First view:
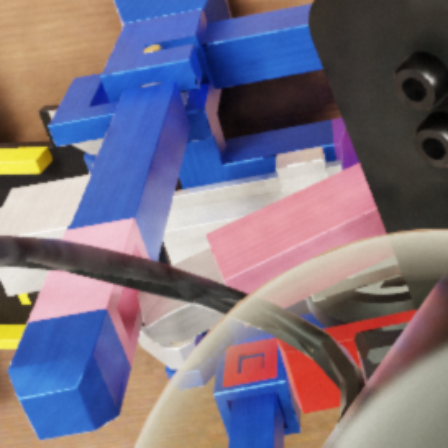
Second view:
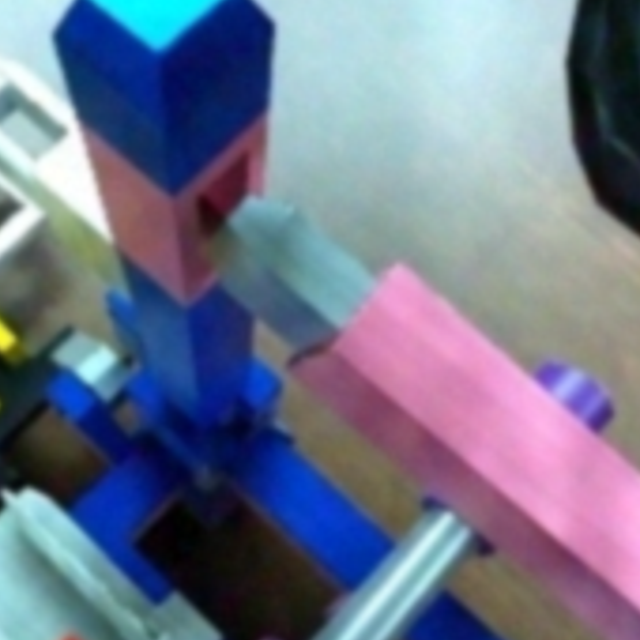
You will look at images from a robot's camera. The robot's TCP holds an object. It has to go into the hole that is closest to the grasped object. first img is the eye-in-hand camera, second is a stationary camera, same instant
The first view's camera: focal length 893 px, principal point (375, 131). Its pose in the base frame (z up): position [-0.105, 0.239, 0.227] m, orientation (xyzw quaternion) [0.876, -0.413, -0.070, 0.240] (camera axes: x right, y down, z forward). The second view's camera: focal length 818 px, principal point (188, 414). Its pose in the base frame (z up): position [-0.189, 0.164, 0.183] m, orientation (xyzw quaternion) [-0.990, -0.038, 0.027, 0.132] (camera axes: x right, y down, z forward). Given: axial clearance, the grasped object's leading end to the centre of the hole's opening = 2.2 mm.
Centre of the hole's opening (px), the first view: (132, 290)
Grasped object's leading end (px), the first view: (145, 318)
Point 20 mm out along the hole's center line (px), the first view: (255, 267)
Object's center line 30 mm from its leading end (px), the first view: (320, 234)
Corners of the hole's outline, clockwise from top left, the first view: (134, 243), (146, 274), (130, 341), (116, 307)
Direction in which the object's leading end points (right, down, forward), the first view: [-0.89, 0.41, -0.19]
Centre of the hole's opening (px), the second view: (223, 219)
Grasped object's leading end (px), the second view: (223, 223)
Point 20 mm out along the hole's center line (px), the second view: (381, 353)
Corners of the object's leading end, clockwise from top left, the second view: (252, 186), (226, 222), (198, 255), (221, 224)
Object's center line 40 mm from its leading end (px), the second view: (547, 498)
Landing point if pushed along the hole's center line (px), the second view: (206, 208)
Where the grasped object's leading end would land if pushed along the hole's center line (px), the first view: (131, 320)
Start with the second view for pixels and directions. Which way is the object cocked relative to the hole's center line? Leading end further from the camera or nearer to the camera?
Nearer
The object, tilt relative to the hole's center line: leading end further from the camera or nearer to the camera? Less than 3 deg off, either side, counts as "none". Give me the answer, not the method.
Nearer
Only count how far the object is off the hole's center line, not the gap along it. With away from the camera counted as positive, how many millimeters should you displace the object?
5.3 mm
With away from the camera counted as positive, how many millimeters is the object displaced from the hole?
-5.3 mm
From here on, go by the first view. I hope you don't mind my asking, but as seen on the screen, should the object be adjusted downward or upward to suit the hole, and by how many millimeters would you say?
Upward, 4.6 mm
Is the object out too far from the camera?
No
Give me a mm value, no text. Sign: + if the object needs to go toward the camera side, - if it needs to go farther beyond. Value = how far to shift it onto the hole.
-2.6
